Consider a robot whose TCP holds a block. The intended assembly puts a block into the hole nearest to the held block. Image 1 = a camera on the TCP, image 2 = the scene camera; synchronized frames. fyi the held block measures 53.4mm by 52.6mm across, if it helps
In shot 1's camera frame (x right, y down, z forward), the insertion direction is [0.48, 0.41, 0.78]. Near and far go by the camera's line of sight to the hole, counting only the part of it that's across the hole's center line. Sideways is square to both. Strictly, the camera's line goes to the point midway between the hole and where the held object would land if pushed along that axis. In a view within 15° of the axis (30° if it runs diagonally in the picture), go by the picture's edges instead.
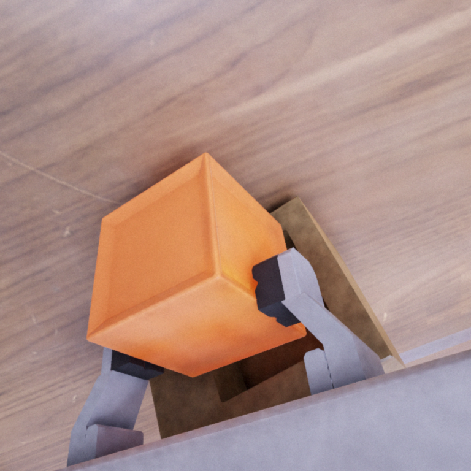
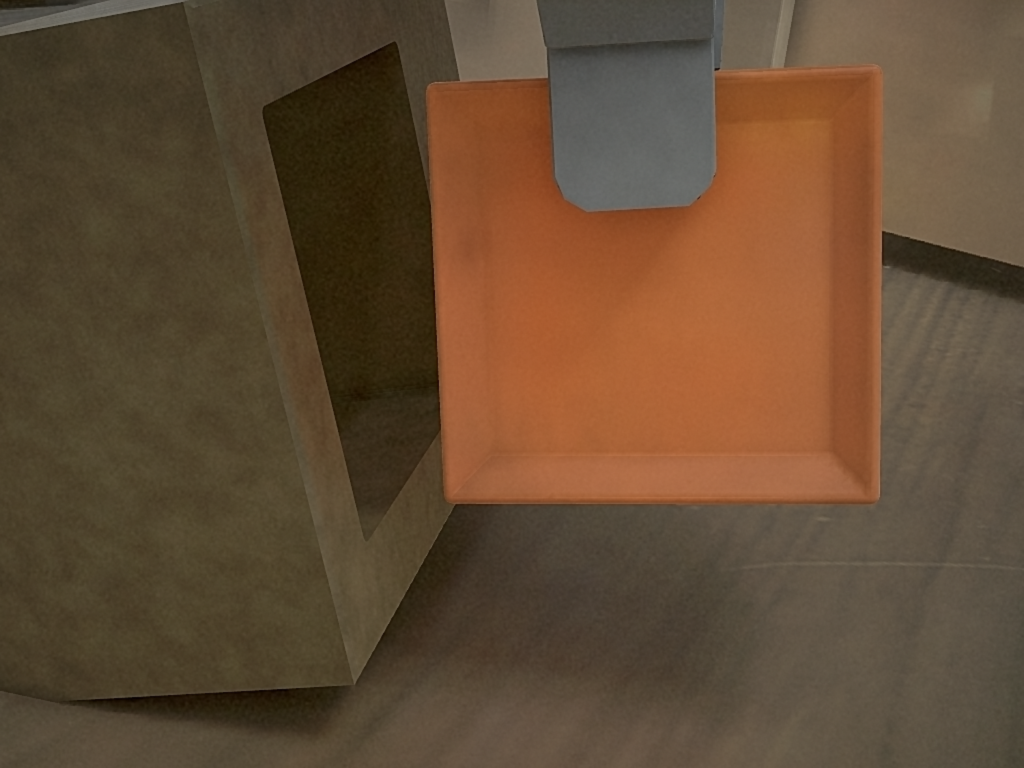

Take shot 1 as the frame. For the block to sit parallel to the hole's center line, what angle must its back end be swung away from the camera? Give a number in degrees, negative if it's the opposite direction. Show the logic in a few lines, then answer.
If it were straight, the block would be seen about 33° from end-on
It's seen about 41° from end-on
Its back end leans 41 - 33 = 8° further from the camera, so its leading end points nearer to the camera
Answer: -8
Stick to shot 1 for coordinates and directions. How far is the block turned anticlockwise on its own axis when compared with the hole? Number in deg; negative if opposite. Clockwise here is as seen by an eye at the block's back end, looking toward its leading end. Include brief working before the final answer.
Across its leading end, its midline runs from [190, 320] to [293, 274]
Matched to the hole, that would run from [191, 329] to [290, 265]
So it's rolled about 10° clockwise
Answer: -10
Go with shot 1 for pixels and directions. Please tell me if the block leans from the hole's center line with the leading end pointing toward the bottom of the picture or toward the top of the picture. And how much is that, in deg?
Down, 1°
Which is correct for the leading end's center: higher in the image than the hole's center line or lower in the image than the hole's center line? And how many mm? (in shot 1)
Higher, 0.7 mm
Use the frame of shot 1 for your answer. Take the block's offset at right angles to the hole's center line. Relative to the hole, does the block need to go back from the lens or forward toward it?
Forward toward the lens, 2.8 mm.
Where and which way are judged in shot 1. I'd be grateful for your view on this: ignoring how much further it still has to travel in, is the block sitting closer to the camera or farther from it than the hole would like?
farther
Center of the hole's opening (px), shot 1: [255, 311]
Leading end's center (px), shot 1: [238, 299]
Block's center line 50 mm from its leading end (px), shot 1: [156, 246]
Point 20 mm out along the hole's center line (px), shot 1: [234, 298]
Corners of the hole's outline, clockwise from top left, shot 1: [187, 290], [285, 228], [344, 338], [221, 403]
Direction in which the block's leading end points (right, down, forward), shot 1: [0.56, 0.46, 0.68]
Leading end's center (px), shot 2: [470, 277]
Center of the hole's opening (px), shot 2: [382, 271]
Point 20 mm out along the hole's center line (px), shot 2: [517, 253]
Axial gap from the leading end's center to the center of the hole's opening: 12.4 mm
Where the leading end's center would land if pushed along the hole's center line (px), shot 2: [388, 287]
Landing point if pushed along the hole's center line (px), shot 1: [251, 306]
